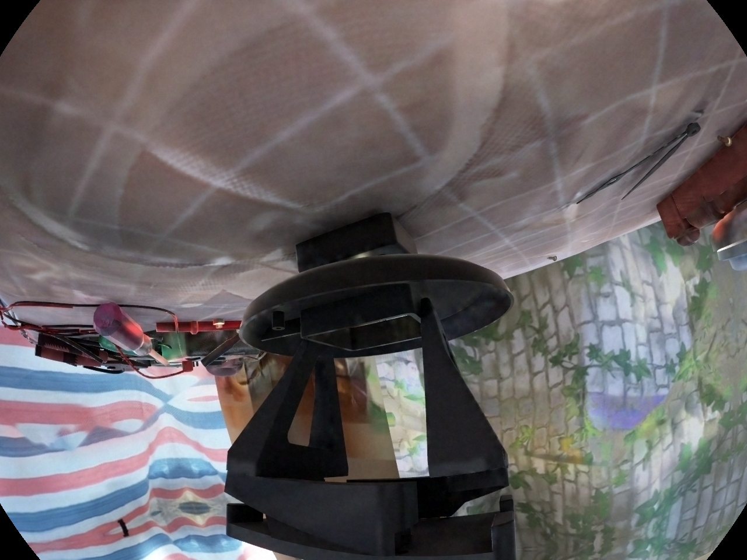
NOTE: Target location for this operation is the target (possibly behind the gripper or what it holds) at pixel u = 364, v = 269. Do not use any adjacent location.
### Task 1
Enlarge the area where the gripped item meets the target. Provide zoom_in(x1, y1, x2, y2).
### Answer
zoom_in(180, 100, 510, 430)
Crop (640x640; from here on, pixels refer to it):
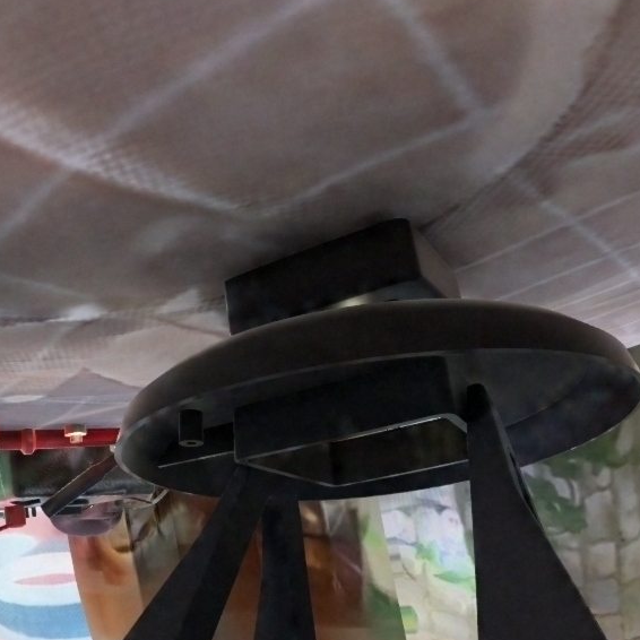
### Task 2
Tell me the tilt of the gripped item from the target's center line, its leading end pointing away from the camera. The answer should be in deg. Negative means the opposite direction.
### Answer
9
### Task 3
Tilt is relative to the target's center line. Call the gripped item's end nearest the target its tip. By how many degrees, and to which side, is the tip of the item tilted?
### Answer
4° to the right
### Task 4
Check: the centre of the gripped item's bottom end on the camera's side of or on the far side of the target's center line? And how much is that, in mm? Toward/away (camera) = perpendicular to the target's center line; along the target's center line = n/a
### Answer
far side, 13 mm
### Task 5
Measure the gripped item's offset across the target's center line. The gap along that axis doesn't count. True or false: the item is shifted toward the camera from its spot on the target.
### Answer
False
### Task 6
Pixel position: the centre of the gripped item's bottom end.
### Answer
(370, 406)
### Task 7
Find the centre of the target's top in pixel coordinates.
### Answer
(357, 329)
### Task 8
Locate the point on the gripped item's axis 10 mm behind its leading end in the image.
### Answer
(375, 444)
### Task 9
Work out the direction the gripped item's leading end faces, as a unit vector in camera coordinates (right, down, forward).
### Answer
[-0.12, -0.91, 0.39]
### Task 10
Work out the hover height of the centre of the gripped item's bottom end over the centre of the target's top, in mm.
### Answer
17 mm
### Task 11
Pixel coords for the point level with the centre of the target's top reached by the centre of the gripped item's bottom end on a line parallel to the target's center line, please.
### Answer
(358, 343)
